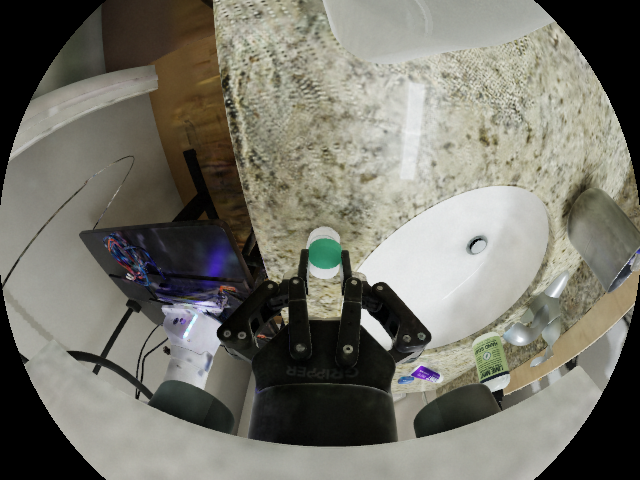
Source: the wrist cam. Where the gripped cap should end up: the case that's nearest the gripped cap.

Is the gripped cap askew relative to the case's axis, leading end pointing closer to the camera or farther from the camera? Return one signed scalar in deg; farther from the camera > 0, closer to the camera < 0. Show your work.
If it were straight, the gripped cap would be seen about 44° from end-on
It's seen about 43° from end-on
Its rear end leans 44 - 43 = 1° closer to the camera, so its leading end points farther from the camera
Answer: 1
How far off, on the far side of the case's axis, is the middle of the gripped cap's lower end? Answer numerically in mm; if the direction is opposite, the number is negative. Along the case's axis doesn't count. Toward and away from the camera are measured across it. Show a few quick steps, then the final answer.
Leading end at (325, 251), case at (323, 245)
Gap along the axis ≈ 6.4 mm
Pushed straight on, it lands at (326, 246)
Its miss has a component of 0.6 px farther from the camera
Scale that way ≈ 0.79 px/mm
Offset = 0.6 / 0.79 = 0.8 mm
Answer: 0.8
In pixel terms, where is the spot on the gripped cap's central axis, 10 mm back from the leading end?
(324, 259)
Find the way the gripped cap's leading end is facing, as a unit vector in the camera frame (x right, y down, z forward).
[0.08, -0.64, 0.76]
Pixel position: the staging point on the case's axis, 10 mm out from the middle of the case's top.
(322, 253)
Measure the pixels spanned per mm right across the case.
1.1
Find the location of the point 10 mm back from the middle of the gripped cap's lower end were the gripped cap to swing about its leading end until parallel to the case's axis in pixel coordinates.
(324, 259)
